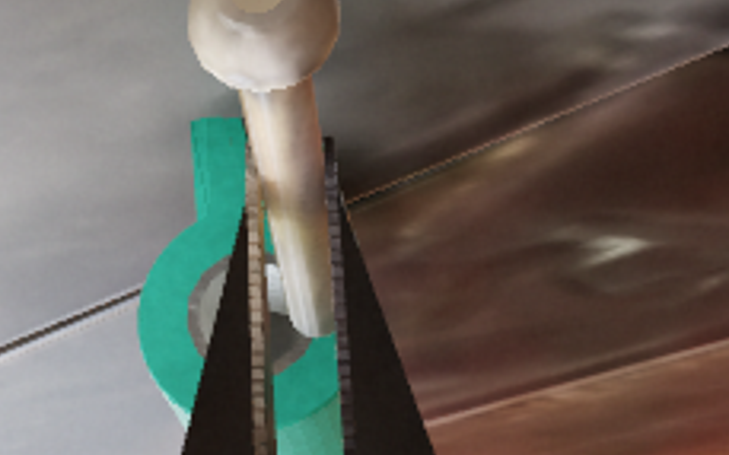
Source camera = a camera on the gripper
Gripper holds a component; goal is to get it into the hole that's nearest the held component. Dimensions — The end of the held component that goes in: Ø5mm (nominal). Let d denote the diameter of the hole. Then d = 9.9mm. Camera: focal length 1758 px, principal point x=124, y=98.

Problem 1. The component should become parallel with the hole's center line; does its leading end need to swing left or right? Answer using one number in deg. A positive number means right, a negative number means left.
+2
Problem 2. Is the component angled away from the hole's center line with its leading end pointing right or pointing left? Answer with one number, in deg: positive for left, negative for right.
+2
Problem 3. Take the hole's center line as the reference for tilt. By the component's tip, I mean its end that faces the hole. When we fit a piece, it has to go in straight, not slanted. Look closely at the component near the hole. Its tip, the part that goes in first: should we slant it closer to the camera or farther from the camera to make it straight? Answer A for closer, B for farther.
B
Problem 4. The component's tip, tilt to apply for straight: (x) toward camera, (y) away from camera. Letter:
y
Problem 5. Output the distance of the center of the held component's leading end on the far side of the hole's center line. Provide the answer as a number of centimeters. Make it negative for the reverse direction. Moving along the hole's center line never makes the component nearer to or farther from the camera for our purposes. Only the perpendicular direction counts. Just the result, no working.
-0.3
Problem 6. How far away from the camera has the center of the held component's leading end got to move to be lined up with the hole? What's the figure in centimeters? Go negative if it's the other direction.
+0.3
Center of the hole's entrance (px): x=252, y=313
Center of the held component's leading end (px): x=317, y=312
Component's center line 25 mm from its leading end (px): x=295, y=192
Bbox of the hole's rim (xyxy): [198, 261, 305, 367]
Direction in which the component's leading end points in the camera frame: [0.16, 0.47, 0.87]
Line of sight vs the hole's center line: 19 degrees
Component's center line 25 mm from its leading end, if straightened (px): x=287, y=211
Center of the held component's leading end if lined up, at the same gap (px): x=246, y=300
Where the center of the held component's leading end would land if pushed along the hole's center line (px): x=321, y=325
